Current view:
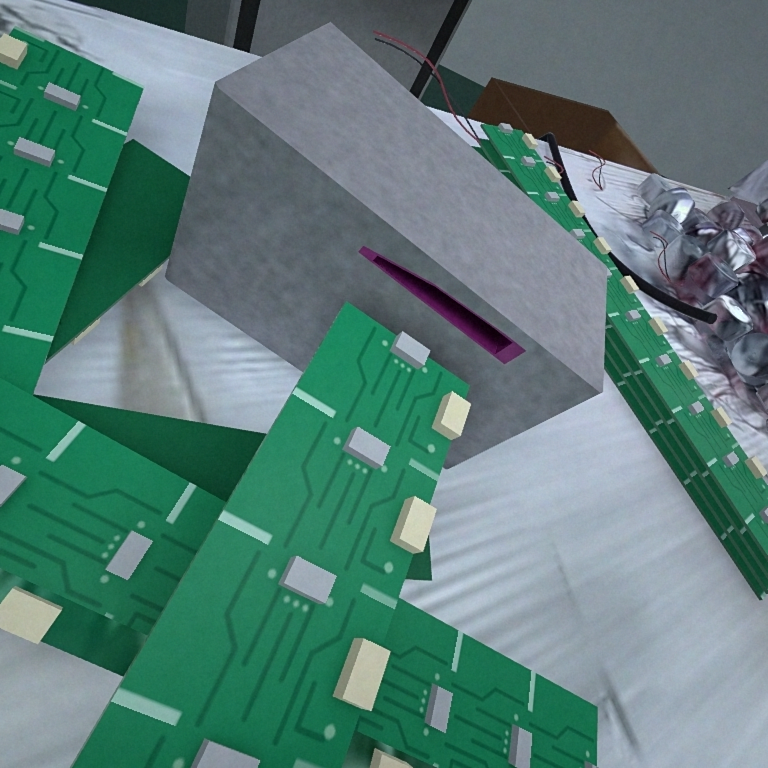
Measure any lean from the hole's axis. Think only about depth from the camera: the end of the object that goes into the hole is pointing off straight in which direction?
Toward the camera

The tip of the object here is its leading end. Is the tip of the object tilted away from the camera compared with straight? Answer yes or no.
no

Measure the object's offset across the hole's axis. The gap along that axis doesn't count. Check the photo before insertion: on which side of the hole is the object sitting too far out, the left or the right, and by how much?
The left, 3 mm

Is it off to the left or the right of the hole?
left

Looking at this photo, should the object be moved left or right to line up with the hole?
It should be moved right.

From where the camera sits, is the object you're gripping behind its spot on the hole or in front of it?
Behind

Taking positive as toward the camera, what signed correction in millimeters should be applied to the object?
+6 mm
